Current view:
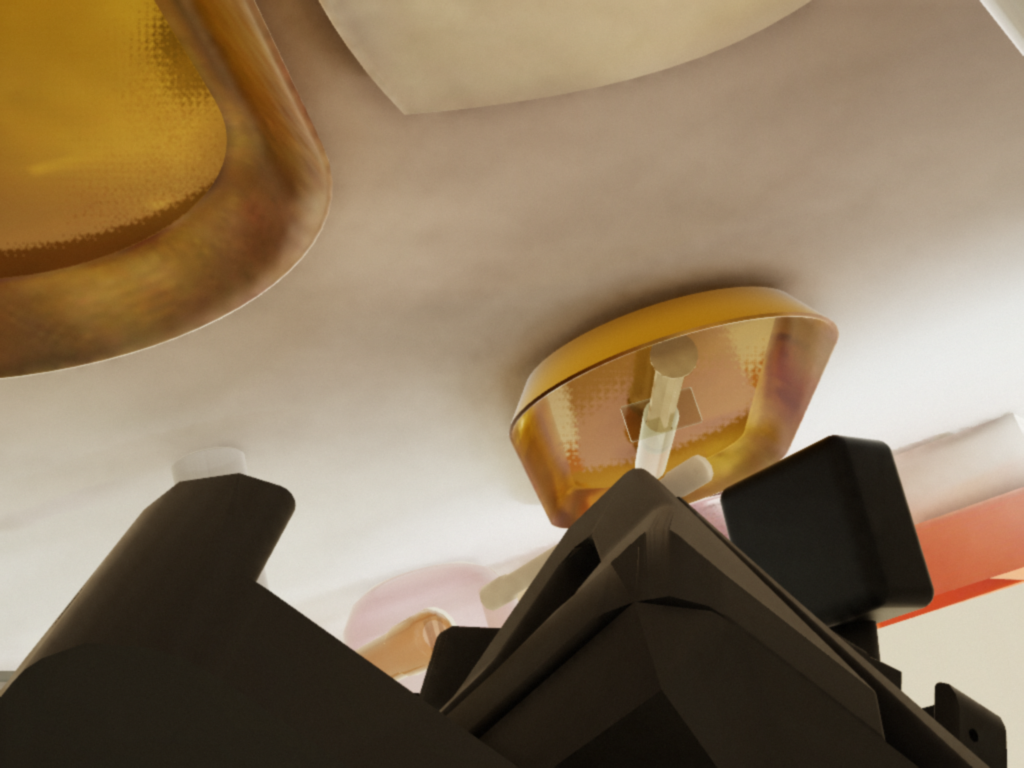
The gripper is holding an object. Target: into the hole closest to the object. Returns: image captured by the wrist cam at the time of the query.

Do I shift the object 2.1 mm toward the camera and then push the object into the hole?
Yes. It's already straight, so go ahead.
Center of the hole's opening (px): (435, 635)
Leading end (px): (490, 598)
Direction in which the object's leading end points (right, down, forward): [-0.54, 0.45, 0.71]
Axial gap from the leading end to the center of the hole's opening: 14.7 mm
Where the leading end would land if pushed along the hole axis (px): (443, 627)
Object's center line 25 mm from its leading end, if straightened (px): (583, 538)
